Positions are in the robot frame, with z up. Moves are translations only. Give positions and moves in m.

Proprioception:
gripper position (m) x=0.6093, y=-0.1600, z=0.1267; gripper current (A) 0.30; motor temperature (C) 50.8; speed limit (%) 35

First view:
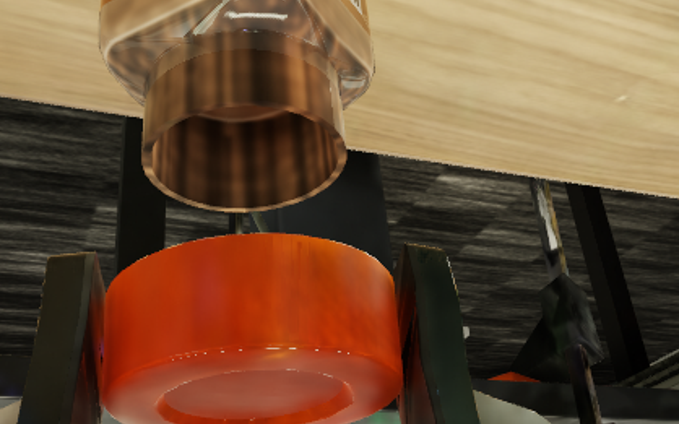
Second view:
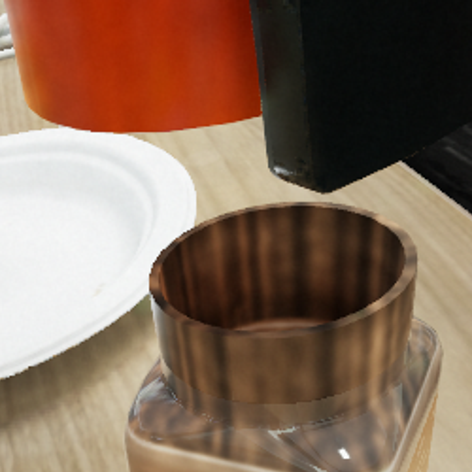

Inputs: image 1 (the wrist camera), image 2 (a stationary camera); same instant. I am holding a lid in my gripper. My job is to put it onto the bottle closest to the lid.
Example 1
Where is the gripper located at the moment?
x=0.6093, y=-0.1600, z=0.1267

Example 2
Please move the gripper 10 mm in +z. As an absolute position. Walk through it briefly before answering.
Now at x=0.6093, y=-0.1600, z=0.1267
Move by x=0.0000, y=0.0000, z=0.0100
x: 0.6093 + 0.0000 = 0.6093
y: -0.1600 + 0.0000 = -0.1600
z: 0.1267 + 0.0100 = 0.1367
Answer: x=0.6093, y=-0.1600, z=0.1367
